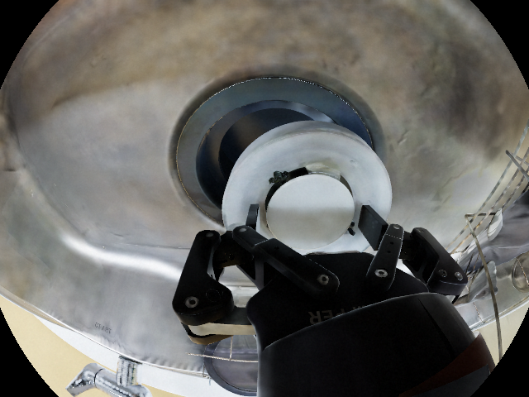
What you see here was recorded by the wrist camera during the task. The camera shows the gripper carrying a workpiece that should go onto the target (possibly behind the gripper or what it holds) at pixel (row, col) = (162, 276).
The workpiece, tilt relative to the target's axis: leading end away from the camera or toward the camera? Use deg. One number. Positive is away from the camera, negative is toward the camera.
15
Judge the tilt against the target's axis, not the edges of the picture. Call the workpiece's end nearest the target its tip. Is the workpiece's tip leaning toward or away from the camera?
It's leaning away from the camera.
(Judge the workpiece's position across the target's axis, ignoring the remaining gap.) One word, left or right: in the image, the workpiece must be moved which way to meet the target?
left
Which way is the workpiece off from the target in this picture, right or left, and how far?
Right, 26.8 mm
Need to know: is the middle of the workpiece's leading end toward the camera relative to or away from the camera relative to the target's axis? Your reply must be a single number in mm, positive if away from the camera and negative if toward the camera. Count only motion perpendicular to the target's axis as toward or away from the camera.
11.4
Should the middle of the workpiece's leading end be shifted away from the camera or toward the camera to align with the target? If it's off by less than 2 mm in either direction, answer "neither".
toward
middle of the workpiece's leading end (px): (309, 204)
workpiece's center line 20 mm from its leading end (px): (313, 217)
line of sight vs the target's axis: 36°
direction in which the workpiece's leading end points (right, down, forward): [0.03, -0.50, 0.86]
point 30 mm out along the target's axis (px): (276, 181)
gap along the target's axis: 51.6 mm
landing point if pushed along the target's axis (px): (302, 168)
